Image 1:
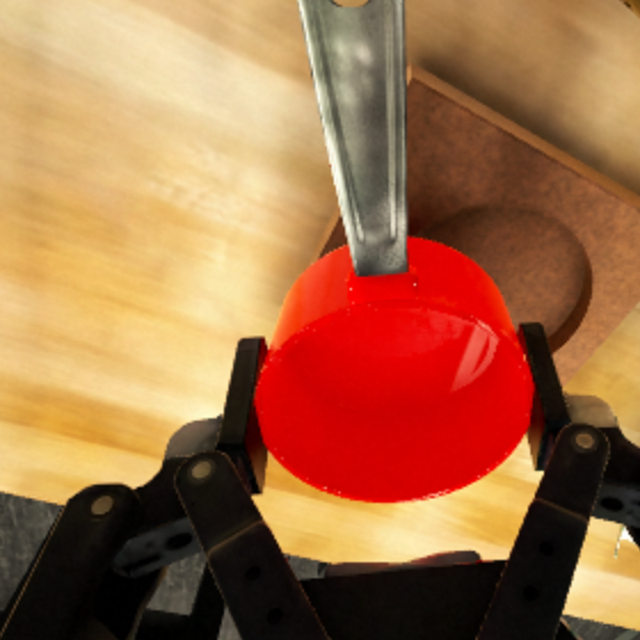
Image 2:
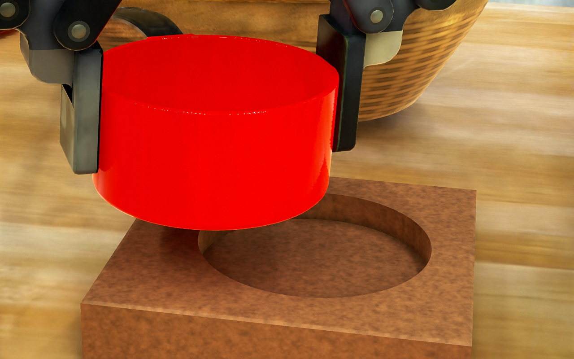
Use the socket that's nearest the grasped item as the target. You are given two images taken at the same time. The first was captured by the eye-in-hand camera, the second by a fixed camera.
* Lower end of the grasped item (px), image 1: (395, 334)
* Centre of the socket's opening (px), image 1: (489, 299)
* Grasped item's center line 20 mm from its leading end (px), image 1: (396, 377)
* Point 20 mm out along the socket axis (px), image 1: (498, 333)
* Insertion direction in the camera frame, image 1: [-0.08, -0.56, 0.82]
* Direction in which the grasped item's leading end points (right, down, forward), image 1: [-0.09, -0.56, 0.82]
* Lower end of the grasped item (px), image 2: (211, 181)
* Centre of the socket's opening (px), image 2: (314, 240)
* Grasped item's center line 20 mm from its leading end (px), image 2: (212, 119)
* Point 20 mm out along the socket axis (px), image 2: (317, 182)
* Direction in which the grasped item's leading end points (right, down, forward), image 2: [-0.05, 0.92, 0.39]
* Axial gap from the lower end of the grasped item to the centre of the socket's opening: 22.7 mm
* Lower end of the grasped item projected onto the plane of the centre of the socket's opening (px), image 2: (210, 249)
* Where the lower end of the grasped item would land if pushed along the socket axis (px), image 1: (395, 294)
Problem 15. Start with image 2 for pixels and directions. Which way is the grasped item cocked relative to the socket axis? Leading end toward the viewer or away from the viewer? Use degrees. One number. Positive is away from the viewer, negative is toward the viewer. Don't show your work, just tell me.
-0.2
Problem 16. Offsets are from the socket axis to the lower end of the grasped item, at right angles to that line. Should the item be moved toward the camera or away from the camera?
away from the camera
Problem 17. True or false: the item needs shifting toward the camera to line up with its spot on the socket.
False
